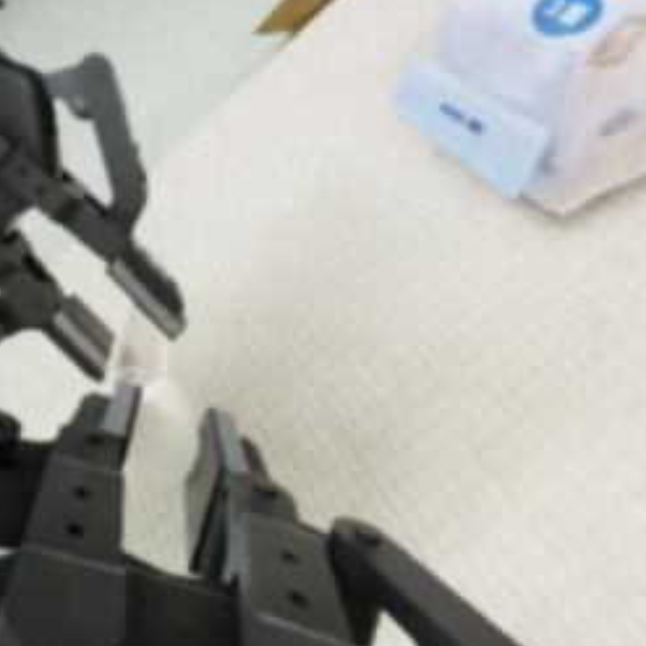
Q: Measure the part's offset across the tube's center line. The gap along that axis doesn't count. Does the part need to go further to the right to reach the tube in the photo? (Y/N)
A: N
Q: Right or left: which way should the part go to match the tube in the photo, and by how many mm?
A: Left, 9 mm
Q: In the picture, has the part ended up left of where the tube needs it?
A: No
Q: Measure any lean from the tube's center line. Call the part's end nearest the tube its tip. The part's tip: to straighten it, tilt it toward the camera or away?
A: Toward, by 7.3°.
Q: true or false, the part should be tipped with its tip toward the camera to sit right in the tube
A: true
